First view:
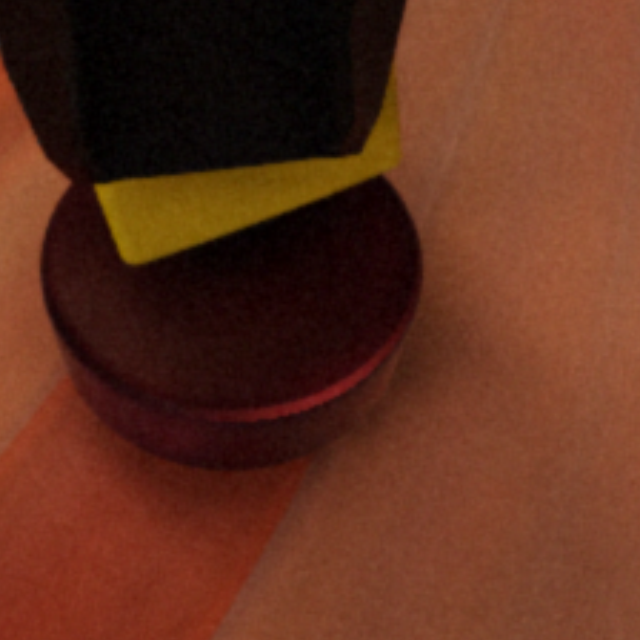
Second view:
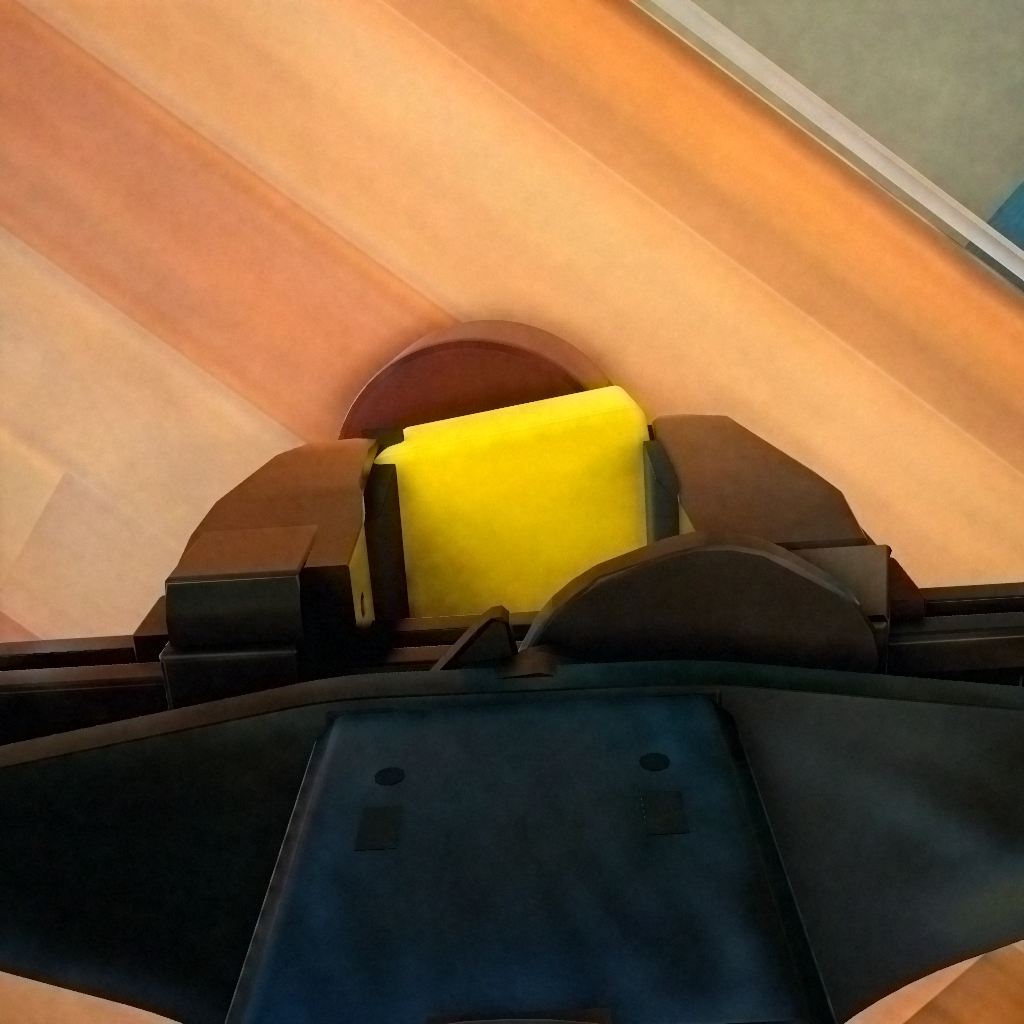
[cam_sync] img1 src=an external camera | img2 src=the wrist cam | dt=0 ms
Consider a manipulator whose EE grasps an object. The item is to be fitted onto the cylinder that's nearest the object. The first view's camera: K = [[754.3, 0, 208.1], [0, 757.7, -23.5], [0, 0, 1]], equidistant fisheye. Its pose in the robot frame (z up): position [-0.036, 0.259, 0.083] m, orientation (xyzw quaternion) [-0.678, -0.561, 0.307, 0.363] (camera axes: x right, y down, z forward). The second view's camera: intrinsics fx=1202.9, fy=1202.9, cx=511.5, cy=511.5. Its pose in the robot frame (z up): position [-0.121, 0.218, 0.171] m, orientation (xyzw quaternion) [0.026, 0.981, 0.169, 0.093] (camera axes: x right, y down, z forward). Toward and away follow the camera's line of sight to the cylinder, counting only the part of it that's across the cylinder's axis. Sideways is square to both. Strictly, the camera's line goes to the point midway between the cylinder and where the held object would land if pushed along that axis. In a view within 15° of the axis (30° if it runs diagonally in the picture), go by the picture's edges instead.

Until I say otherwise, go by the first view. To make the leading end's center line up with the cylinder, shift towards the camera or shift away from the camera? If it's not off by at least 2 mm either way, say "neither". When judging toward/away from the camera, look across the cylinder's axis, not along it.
towards
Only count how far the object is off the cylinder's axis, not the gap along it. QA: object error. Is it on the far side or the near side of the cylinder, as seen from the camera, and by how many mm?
Far side, 8.8 mm
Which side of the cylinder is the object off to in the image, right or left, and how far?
Left, 1.0 mm
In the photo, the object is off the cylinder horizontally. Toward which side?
The left side
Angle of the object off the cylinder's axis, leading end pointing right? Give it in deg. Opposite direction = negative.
+10.9
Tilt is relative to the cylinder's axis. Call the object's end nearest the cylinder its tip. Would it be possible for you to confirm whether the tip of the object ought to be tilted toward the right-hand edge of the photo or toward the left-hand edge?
It ought to be tilted toward the left-hand edge.
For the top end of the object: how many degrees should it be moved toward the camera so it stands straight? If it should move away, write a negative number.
+7.6°
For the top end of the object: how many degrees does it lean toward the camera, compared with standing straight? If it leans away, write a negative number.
-7.6°
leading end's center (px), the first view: (224,139)
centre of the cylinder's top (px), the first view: (232,240)
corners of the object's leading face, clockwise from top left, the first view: (78,111), (293,39), (408,168), (127,274)
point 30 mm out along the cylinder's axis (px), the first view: (236,14)
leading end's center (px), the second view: (532,513)
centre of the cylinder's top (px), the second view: (476,492)
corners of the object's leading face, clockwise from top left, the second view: (398,428), (623,382), (663,596), (444,638)
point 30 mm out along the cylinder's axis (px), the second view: (424,576)
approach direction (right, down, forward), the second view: [0.17, -0.34, 0.93]
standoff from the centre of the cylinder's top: 6.7 mm
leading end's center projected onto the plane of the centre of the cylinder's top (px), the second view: (540,496)
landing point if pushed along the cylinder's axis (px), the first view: (224,179)
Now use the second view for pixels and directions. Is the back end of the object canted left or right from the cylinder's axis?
right
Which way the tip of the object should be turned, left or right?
It should be turned to the right.
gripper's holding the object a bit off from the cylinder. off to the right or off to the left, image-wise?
to the right
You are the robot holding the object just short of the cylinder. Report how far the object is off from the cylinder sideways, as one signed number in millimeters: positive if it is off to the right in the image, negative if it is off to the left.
+8.0 mm
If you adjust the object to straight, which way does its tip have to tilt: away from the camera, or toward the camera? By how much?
Toward the camera, 12.8 degrees
